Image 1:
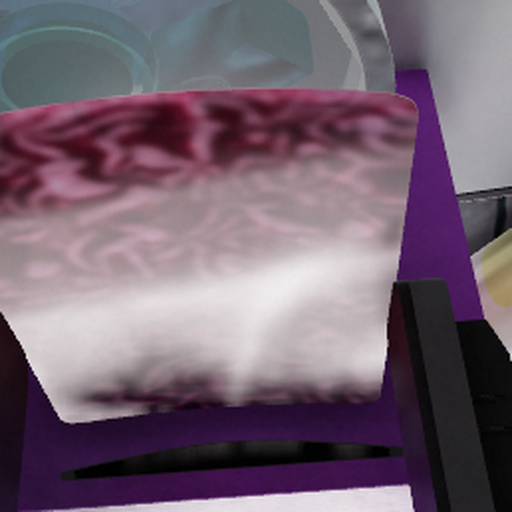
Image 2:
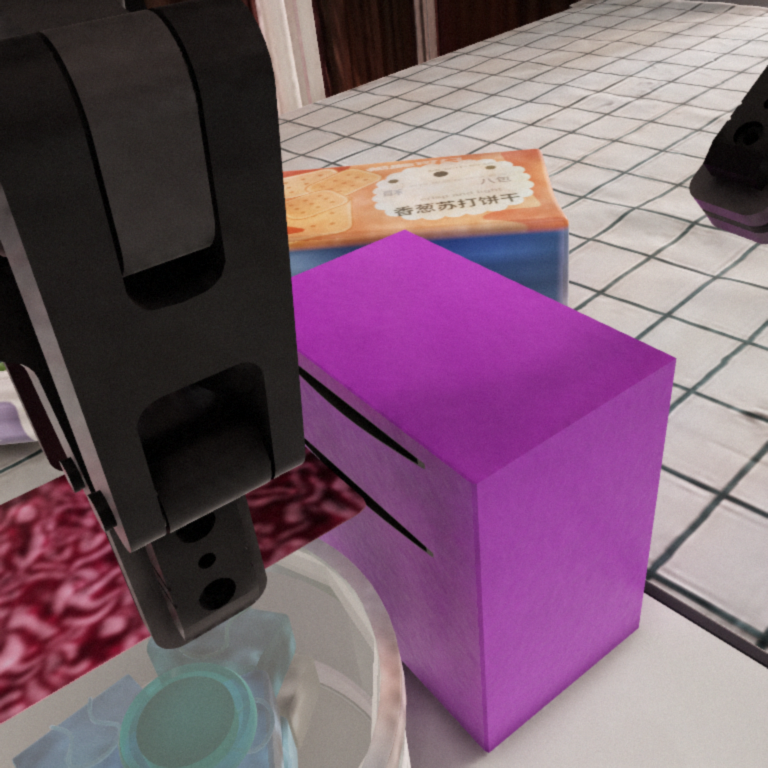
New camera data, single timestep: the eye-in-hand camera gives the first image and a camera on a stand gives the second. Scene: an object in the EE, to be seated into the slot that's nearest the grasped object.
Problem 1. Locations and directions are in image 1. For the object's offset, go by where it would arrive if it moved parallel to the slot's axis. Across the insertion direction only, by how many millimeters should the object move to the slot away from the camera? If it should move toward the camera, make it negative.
-4.1 mm
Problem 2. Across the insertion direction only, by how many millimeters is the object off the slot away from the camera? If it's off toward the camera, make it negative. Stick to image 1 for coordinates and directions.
+4.1 mm
